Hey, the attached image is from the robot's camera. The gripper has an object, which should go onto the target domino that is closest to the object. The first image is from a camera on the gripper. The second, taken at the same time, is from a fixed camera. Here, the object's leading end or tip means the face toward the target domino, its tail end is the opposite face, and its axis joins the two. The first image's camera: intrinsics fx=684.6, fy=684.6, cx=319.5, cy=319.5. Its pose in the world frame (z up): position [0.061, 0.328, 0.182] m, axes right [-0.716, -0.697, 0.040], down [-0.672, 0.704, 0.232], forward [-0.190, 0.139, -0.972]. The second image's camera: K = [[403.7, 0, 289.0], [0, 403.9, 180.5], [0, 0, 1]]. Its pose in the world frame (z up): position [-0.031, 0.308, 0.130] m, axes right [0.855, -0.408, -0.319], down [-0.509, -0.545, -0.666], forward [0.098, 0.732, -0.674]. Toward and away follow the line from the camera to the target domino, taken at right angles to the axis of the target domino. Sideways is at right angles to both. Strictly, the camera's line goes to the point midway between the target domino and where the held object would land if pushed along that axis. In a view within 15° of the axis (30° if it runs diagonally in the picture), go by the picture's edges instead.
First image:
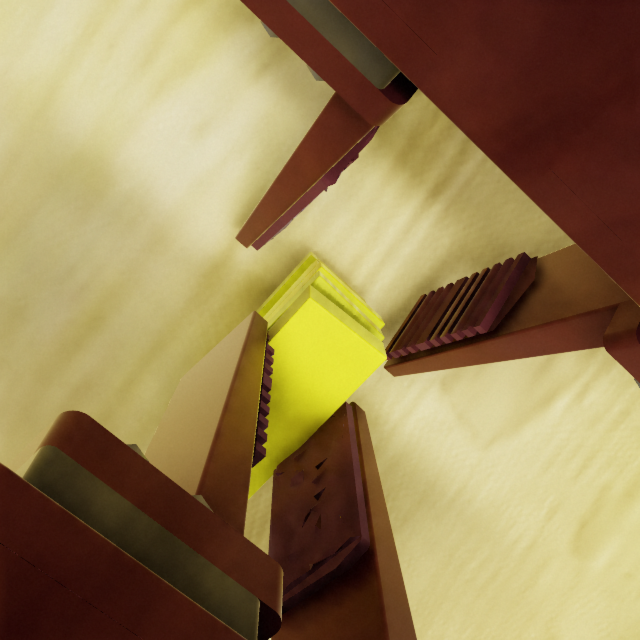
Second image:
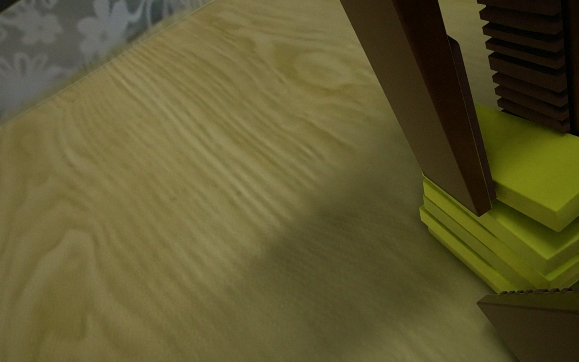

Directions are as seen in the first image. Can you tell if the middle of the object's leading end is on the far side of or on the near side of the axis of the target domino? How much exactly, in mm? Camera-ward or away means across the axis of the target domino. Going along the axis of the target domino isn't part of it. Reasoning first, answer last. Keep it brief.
The first image: leading end at (276,389), target domino at (281,379)
The second image: leading end at (504,164), target domino at (503,182)
Let g be the gap along the axis, d the offset away from the first image's camera, and s the offset to the right in the first image
s ≈ -0.8 mm
In the first image it looks 2.2 mm out along the axis: 0.32 g + 0.95 d + 0.01 s = 2.2
In the second image it looks 4.8 mm out along the axis: 0.66 g + 0.03 d - 0.75 s = 4.8
Solving: g = 6.4 mm, d = 0.2 mm
Answer: far side, 0.2 mm
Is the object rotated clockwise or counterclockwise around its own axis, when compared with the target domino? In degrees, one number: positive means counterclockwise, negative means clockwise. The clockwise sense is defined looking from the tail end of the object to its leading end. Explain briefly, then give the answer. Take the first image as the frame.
Across its leading end, its midline runs from (239,362) to (313,415)
Matched to the target domino, that would run from (241,359) to (310,417)
So it's rolled about 4° counterclockwise
Answer: +4
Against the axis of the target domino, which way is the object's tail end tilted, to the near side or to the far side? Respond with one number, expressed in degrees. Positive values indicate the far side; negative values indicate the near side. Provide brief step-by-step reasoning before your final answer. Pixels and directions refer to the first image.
If it were straight, the object would be seen about 19° from end-on
It's seen about 29° from end-on
Its tail end leans 29 - 19 = 10° to the far side, so its leading end points to the near side
Answer: +10
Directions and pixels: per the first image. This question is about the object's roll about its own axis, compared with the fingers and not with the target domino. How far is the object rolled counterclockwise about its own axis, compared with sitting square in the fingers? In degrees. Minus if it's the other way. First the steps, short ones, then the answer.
Across its leading end, its midline runs from (239,362) to (313,415)
Square in the fingers, that would run from (242,358) to (309,418)
So it's rolled about 6° counterclockwise
Answer: +6
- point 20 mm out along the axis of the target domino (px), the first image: (279,412)
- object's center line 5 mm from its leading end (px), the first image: (276,401)
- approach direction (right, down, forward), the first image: [-0.04, -0.23, 0.97]
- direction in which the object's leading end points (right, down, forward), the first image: [-0.02, -0.39, 0.92]
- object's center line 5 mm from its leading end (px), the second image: (501,150)
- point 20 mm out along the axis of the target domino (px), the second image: (507,126)
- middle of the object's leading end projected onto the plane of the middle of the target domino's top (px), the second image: (503,180)
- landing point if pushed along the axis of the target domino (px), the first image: (277,379)
